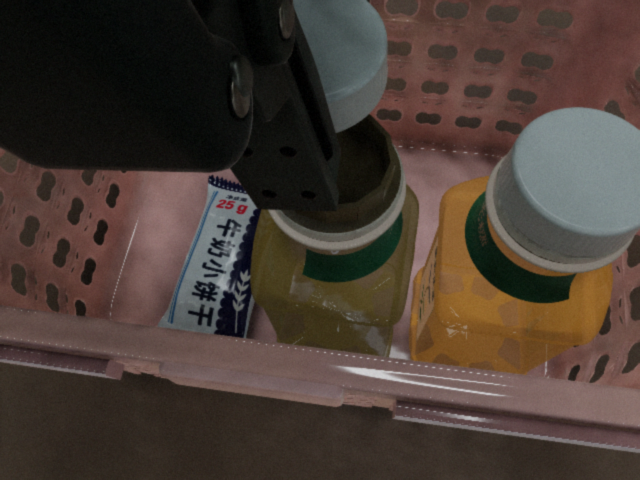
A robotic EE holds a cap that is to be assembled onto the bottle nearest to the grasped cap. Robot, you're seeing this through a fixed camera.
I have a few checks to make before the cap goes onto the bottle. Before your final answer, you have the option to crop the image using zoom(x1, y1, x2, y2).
zoom(190, 0, 470, 280)
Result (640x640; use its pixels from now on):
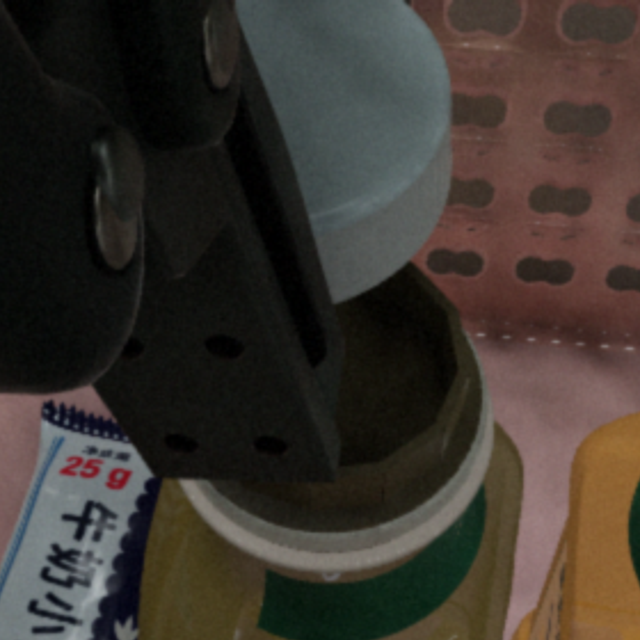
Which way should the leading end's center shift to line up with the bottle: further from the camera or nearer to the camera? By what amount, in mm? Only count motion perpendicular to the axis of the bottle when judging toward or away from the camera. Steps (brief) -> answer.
Leading end at (276, 171), bottle at (328, 354)
Gap along the axis ≈ 14.5 mm
Pushed straight on, it lands at (283, 251)
Its miss has a component of 106.6 px further from the camera
Scale that way ≈ 6.97 px/mm
Offset = 106.6 / 6.97 = 15.3 mm
Answer: Nearer, 15.3 mm
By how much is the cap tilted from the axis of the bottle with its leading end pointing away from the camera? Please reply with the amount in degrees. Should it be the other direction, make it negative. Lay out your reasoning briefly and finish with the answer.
Leading end at (276, 171)
10 mm back along its center line: (269, 106)
If it were straight, that would be at (271, 107)
The difference has a component of 1.3 px further from the camera
At about 7.39 px/mm, that's 1.3 / 7.39 = 0.2 mm
Its tail end leans asin(0.2 / 10) = 1° that way, so its leading end points nearer to the camera
Answer: -1
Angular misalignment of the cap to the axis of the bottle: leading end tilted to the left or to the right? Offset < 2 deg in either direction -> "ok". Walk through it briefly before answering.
Leading end at (276, 171)
10 mm back along its center line: (269, 106)
If it were straight, that would be at (271, 107)
The difference has a component of 1.3 px to the left
At about 9.52 px/mm, that's 1.3 / 9.52 = 0.1 mm
Its tail end leans asin(0.1 / 10) = 1° that way, so its leading end points to the right
Answer: ok
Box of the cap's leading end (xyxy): [104, 42, 450, 316]
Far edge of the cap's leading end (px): (269, 43)
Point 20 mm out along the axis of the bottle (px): (324, 250)
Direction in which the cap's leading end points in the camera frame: [0.06, 0.42, 0.91]
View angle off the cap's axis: 41 deg
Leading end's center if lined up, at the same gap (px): (325, 282)
